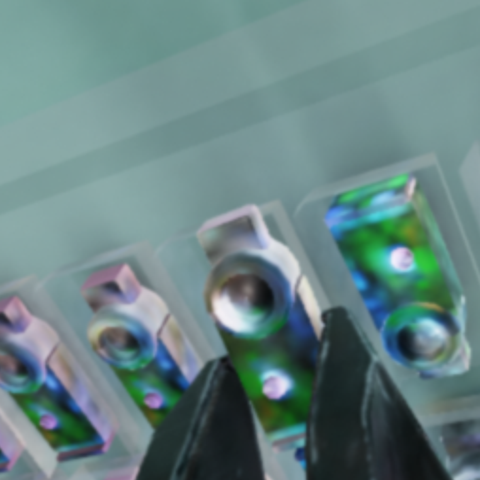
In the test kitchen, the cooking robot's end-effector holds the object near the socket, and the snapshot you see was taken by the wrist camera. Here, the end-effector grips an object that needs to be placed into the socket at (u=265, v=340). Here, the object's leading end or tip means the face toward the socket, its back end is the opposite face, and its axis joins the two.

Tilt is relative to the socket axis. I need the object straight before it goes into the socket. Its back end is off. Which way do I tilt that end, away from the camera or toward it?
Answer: Away from the camera.
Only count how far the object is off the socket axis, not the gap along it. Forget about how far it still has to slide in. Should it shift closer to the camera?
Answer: No
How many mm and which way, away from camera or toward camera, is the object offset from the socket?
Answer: 12.2 mm toward the camera.
